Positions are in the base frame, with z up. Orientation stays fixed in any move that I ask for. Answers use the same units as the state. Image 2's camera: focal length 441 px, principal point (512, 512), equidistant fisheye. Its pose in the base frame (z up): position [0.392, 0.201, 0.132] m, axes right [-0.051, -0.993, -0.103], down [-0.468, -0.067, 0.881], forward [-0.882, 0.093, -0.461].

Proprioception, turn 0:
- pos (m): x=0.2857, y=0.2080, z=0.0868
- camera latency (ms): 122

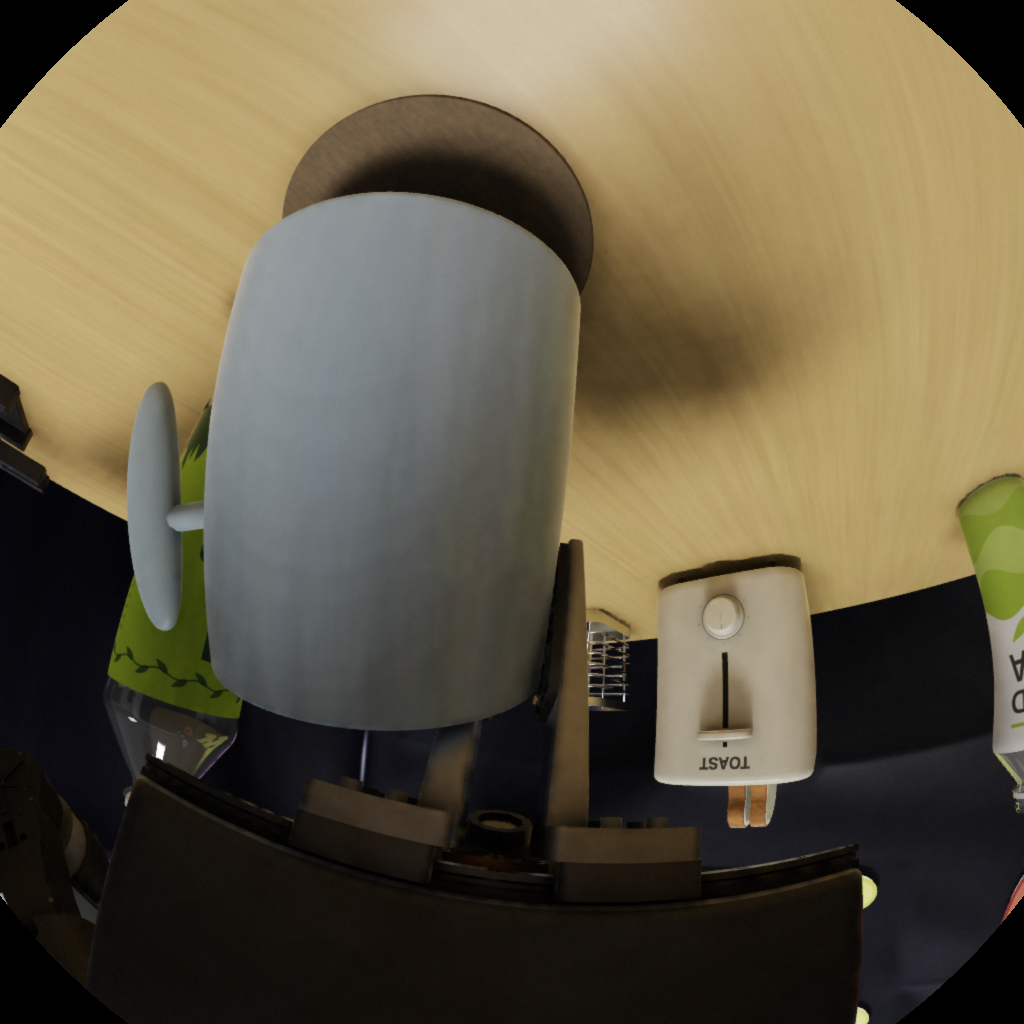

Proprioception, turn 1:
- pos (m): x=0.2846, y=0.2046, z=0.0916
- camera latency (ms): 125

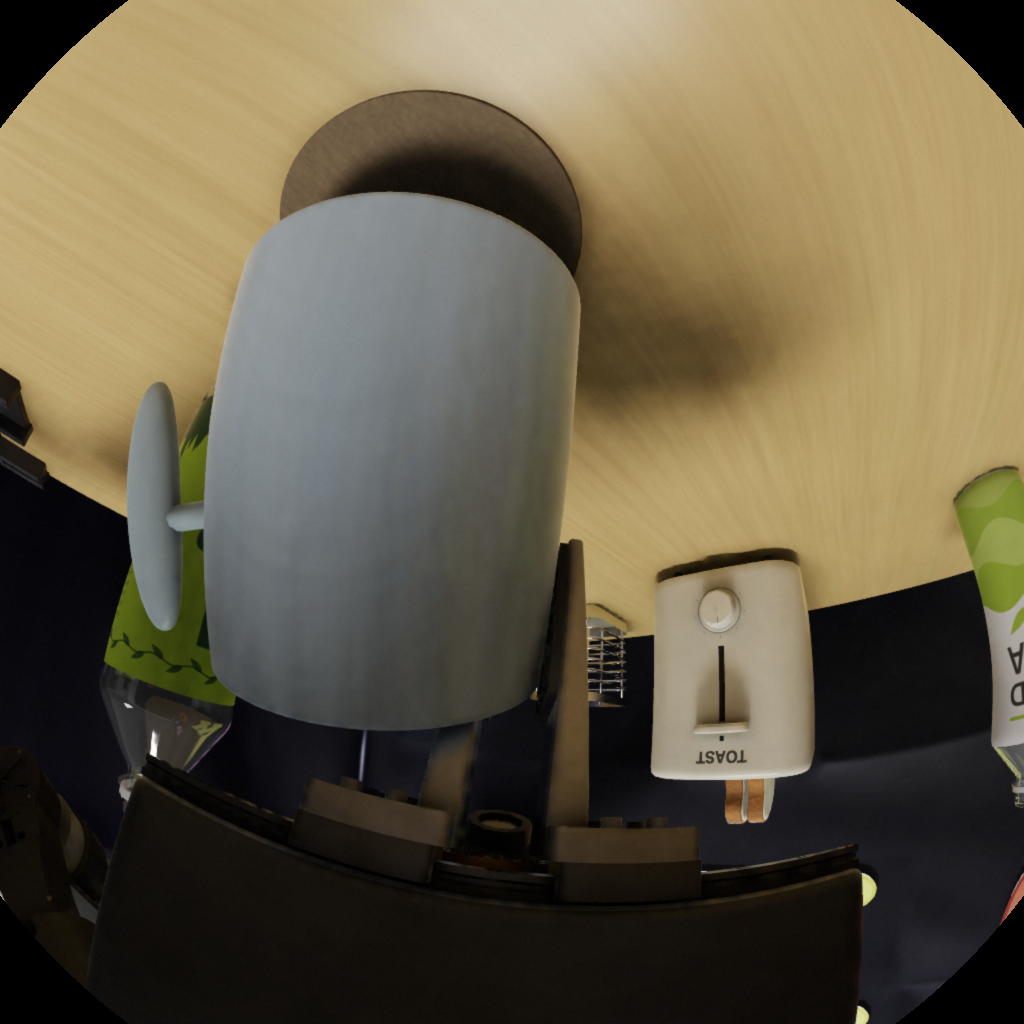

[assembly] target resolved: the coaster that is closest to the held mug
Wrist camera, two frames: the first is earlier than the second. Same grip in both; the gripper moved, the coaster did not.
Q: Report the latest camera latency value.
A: 125 ms

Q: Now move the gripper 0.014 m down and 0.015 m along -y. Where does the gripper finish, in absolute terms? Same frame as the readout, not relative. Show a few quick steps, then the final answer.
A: Now at x=0.2846, y=0.2046, z=0.0916
Move by x=0.0000, y=-0.0150, z=-0.0140
x: 0.2846 + 0.0000 = 0.2846
y: 0.2046 - 0.0150 = 0.1896
z: 0.0916 - 0.0140 = 0.0776
Final answer: x=0.2846, y=0.1896, z=0.0776

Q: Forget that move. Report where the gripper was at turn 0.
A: x=0.2857, y=0.2080, z=0.0868
